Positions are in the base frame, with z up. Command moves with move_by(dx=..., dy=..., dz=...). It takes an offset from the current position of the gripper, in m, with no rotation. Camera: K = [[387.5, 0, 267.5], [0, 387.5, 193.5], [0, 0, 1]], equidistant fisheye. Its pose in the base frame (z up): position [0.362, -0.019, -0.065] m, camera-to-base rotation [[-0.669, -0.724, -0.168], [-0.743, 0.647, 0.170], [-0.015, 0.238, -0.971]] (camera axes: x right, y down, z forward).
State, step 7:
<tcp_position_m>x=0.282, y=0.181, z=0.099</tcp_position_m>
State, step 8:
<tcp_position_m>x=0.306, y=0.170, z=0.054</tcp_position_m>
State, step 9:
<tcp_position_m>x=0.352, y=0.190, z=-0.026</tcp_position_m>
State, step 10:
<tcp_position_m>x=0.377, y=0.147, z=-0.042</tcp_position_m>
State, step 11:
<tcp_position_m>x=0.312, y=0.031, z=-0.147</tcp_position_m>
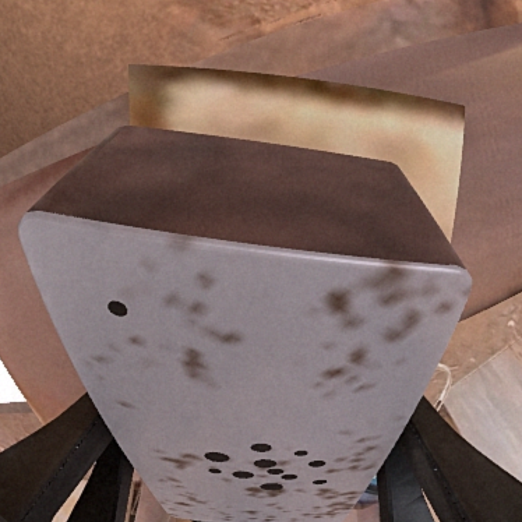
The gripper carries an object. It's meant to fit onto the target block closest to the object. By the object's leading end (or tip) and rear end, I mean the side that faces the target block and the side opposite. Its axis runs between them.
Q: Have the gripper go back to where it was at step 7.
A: move_by(dx=-0.030, dy=0.150, dz=0.246)
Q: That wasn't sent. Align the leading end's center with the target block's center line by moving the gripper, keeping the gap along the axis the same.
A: move_by(dx=-0.003, dy=-0.013, dz=0.000)
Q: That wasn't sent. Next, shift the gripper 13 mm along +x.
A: move_by(dx=0.013, dy=0.000, dz=0.000)
